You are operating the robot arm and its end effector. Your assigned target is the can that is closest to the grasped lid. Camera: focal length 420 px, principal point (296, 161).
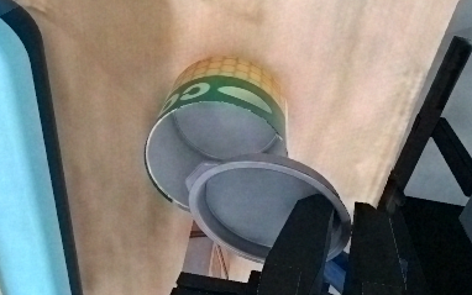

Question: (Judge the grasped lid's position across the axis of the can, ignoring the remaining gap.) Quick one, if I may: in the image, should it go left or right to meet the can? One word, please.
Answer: left
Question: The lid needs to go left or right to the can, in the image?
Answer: Left
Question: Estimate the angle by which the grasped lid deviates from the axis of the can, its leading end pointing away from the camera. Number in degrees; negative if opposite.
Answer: -12.2
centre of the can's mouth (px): (218, 163)
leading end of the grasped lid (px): (273, 204)
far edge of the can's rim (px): (214, 214)
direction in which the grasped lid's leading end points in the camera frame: [0.19, -0.70, 0.69]
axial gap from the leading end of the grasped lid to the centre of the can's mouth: 29.1 mm
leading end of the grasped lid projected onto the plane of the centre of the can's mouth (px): (274, 162)
